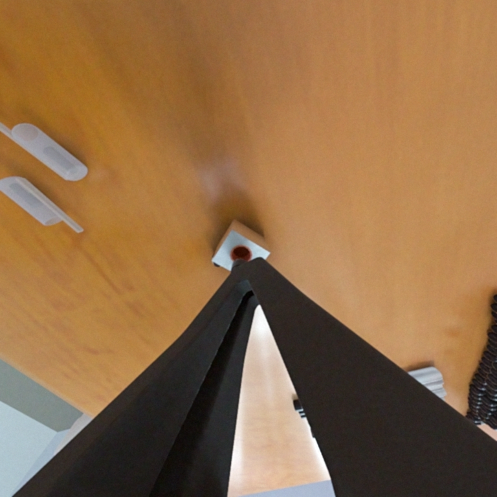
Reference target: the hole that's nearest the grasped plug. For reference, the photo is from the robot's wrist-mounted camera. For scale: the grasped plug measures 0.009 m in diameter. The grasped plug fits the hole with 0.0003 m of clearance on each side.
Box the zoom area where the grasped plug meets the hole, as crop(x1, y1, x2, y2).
crop(180, 230, 280, 330)
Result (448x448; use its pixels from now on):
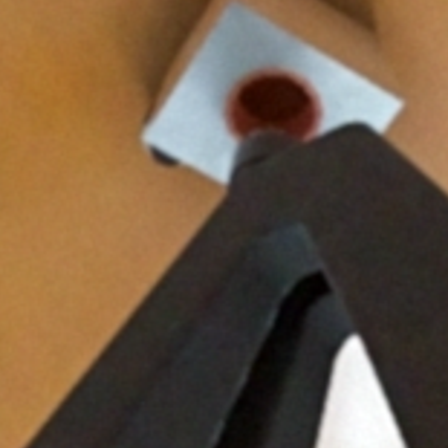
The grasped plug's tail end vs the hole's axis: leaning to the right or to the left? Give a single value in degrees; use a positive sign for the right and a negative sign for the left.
-1
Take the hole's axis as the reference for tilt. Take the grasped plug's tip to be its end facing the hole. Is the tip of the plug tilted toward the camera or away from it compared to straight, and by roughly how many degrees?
Toward the camera, 8°
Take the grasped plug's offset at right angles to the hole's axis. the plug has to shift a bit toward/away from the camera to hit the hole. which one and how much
toward, 4.0 mm
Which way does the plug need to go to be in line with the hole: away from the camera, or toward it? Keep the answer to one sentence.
It needs to go toward the camera.
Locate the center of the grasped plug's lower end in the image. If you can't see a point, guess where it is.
(271, 158)
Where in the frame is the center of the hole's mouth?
(273, 113)
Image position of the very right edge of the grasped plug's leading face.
(312, 160)
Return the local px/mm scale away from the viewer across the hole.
7.9
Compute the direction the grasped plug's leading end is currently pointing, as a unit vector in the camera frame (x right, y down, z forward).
[0.00, -0.51, 0.86]
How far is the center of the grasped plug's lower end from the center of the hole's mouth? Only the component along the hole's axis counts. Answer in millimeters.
3.3 mm
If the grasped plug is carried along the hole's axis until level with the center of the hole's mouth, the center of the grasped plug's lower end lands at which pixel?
(271, 144)
